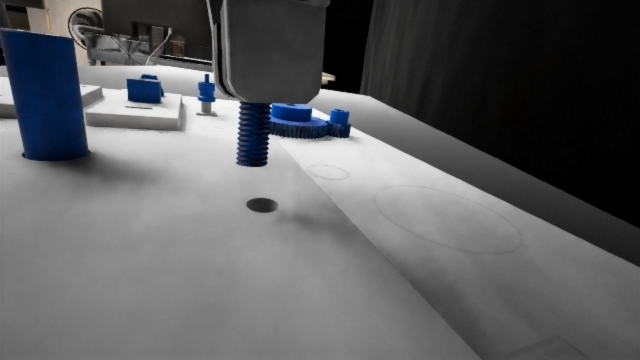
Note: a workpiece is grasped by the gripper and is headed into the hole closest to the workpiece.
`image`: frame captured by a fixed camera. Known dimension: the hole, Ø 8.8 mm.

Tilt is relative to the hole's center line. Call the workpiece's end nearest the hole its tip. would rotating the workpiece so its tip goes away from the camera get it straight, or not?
yes
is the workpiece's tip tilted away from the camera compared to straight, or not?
no
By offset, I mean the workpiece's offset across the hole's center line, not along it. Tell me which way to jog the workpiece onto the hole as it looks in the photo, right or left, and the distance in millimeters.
Right, 4 millimeters
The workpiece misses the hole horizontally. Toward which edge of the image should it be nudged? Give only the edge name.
right
